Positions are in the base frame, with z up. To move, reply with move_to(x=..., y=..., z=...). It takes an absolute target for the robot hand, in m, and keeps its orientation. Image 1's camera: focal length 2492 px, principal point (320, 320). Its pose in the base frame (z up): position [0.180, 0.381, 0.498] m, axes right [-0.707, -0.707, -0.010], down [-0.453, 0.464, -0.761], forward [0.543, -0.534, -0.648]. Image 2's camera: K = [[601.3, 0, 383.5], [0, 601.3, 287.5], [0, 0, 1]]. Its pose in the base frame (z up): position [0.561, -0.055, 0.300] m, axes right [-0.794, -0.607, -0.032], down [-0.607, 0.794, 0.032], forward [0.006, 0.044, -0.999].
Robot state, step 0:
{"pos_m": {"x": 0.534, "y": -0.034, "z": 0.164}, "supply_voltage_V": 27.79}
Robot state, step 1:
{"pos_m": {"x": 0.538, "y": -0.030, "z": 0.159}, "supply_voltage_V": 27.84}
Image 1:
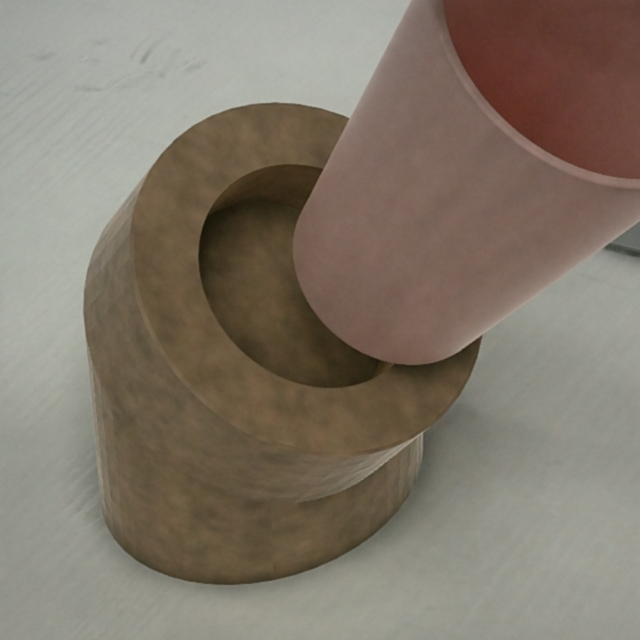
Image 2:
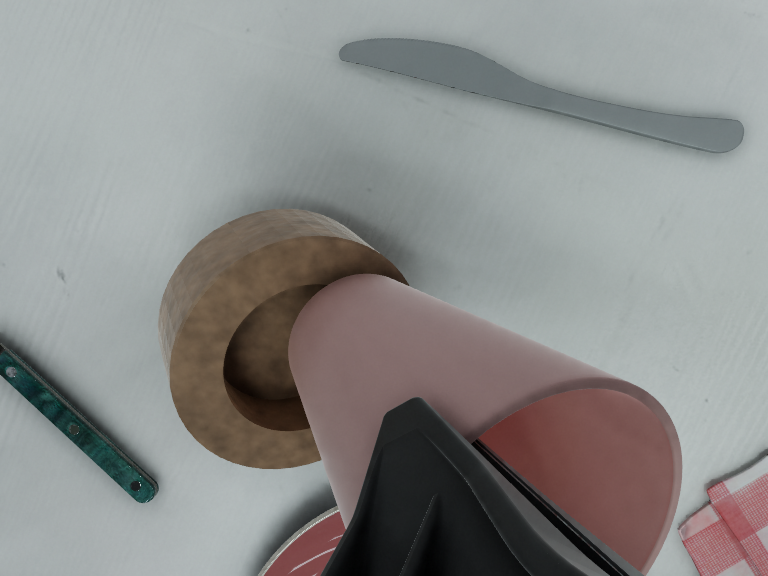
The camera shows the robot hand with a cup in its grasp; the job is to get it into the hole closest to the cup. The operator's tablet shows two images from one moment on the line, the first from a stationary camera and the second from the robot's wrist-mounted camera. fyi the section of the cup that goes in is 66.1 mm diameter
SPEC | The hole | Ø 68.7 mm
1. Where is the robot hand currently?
{"x": 0.538, "y": -0.030, "z": 0.159}
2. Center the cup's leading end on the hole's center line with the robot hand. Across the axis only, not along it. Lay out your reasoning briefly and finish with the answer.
Now at {"x": 0.538, "y": -0.030, "z": 0.159}
Move by {"x": 0.010, "y": 0.019, "z": 0.007}
x: 0.538 + 0.010 = 0.548
y: -0.030 + 0.019 = -0.011
z: 0.159 + 0.007 = 0.166
Final answer: move_to(x=0.548, y=-0.011, z=0.166)
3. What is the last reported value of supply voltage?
27.84 V
